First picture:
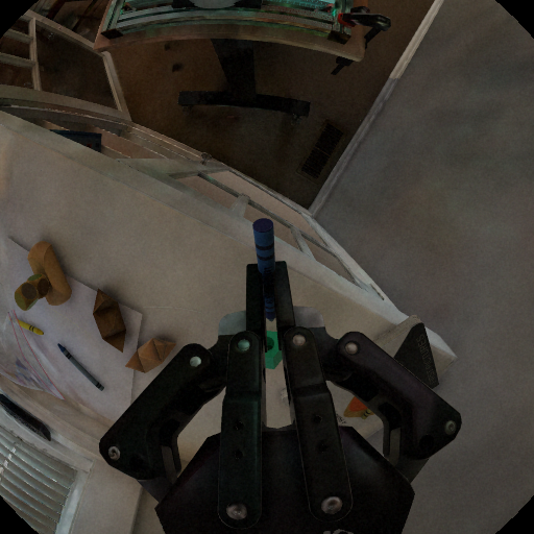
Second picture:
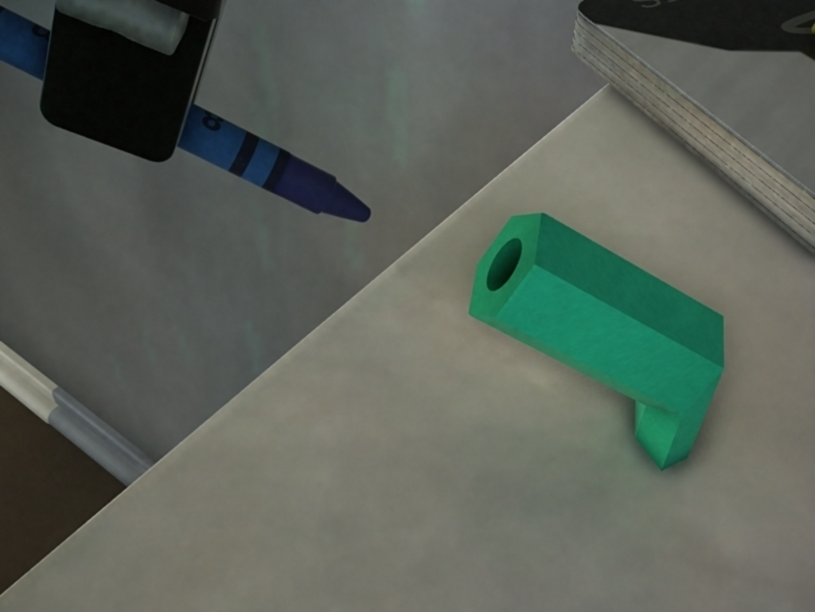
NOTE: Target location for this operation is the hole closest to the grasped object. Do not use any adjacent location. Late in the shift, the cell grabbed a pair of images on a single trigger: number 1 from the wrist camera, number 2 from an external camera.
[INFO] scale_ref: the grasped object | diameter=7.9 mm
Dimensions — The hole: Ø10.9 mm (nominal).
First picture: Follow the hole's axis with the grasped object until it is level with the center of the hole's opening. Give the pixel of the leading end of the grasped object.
x=272, y=332
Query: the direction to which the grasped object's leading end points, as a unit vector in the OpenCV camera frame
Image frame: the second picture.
[0.86, 0.40, 0.32]
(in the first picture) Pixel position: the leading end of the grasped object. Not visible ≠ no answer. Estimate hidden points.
x=271, y=320
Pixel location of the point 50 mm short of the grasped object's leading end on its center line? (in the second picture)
x=110, y=87
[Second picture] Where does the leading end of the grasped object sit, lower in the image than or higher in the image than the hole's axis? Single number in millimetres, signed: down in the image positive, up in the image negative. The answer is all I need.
4.0
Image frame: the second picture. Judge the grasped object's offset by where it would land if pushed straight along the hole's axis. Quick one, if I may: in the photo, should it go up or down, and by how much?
Up, 4.0 mm
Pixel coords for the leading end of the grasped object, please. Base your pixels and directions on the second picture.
x=369, y=217
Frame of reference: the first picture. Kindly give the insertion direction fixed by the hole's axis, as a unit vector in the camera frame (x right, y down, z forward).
[0.04, 0.58, 0.82]
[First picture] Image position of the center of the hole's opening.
x=267, y=343
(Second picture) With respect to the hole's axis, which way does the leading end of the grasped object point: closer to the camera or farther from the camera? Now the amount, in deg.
Closer, 0.6 degrees
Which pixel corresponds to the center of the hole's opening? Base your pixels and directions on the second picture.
x=503, y=264
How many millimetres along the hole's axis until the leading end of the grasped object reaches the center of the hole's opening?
24.5 mm
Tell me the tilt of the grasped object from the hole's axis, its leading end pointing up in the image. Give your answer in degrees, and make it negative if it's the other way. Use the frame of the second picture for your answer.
1.5
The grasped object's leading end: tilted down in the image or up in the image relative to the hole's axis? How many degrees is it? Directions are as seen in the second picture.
Up, 1.5 degrees
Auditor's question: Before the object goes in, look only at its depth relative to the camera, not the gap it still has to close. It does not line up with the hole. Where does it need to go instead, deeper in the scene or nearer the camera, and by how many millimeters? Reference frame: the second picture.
Nearer the camera, 8.8 mm
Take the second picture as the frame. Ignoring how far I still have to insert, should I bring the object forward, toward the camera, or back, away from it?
I should bring it forward.
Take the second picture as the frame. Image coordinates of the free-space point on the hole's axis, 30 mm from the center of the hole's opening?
x=364, y=188
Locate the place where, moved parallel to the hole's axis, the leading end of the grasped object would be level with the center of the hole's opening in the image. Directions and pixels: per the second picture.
x=477, y=274
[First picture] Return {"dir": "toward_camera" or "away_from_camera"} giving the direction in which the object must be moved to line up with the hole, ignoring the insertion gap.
{"dir": "toward_camera"}
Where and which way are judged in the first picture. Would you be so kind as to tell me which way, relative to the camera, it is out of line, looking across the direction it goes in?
Away from the camera
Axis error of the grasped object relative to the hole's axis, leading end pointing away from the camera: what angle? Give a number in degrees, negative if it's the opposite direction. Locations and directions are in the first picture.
-1.6
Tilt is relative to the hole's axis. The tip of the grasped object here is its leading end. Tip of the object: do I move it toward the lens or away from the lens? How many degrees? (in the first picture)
Away from the lens, 1.6°
